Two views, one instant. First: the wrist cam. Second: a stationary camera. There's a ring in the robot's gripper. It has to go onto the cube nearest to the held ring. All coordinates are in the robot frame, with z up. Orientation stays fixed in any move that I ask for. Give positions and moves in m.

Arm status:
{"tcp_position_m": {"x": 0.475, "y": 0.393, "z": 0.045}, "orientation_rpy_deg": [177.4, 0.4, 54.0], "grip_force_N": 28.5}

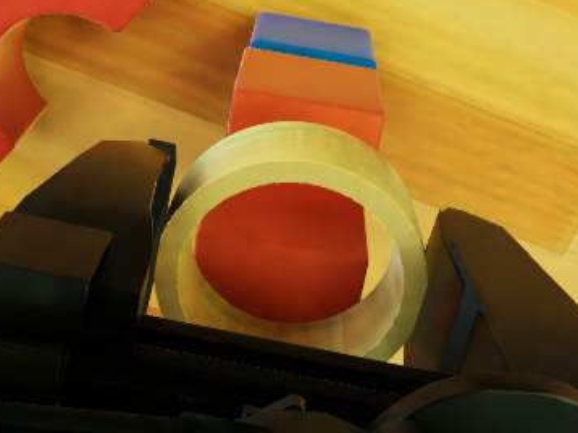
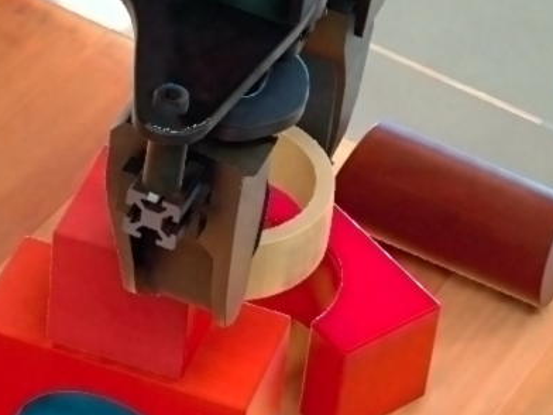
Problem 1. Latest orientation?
[177.4, 0.4, 54.0]
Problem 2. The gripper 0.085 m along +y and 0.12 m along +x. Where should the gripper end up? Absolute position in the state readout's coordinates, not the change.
{"x": 0.595, "y": 0.478, "z": 0.045}
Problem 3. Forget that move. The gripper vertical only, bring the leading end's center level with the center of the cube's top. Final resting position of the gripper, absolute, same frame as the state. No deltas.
{"x": 0.475, "y": 0.393, "z": 0.044}
